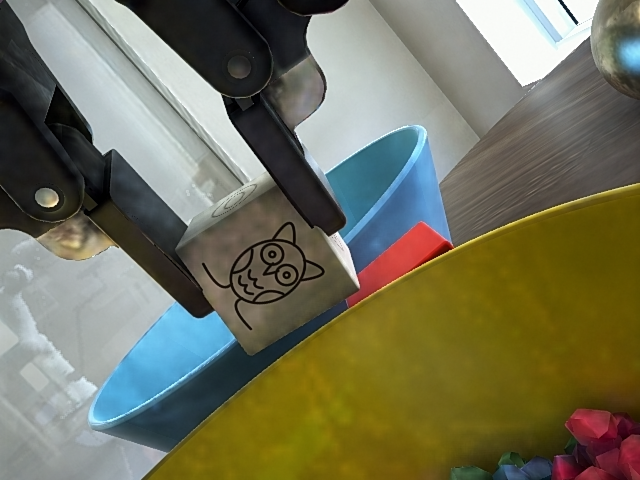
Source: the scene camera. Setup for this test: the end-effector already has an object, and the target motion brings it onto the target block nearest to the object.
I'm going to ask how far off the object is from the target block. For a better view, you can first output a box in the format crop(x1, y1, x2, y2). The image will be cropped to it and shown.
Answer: crop(160, 120, 520, 480)
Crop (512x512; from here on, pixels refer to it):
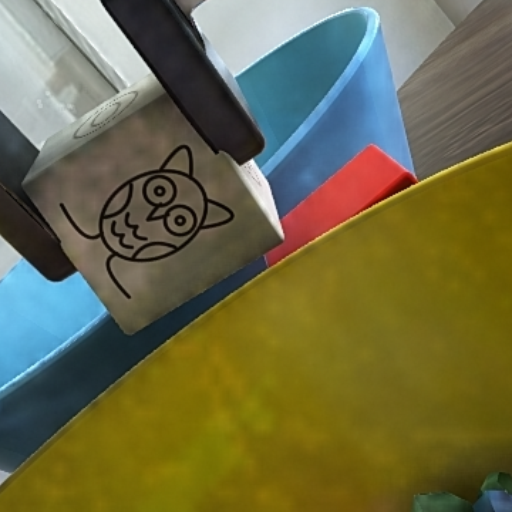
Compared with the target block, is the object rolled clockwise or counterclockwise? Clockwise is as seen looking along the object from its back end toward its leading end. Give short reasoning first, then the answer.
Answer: Across its leading end, its midline runs from (132, 300) to (278, 211)
Matched to the target block, that would run from (132, 303) to (277, 209)
So it's rolled about 4° clockwise
Answer: Clockwise
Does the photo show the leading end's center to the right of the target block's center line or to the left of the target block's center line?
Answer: Left
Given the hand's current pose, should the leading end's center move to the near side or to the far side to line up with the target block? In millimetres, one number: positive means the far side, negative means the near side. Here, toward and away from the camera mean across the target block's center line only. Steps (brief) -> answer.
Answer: Leading end at (204, 256), target block at (325, 207)
Gap along the axis ≈ 8.4 mm
Pushed straight on, it lands at (236, 291)
Its miss has a component of 3.1 px to the near side
Scale that way ≈ 1.61 px/mm
Offset = 3.1 / 1.61 = 1.9 mm
Answer: 1.9
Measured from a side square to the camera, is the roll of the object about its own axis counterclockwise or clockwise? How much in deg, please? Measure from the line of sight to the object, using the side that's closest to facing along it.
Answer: 11° clockwise
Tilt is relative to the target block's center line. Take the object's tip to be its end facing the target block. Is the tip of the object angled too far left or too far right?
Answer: Too far left
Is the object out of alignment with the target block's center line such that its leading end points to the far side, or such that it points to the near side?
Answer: Far side
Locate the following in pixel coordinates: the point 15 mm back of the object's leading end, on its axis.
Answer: (156, 186)
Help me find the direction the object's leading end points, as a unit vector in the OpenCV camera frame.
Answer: [0.54, 0.80, 0.26]
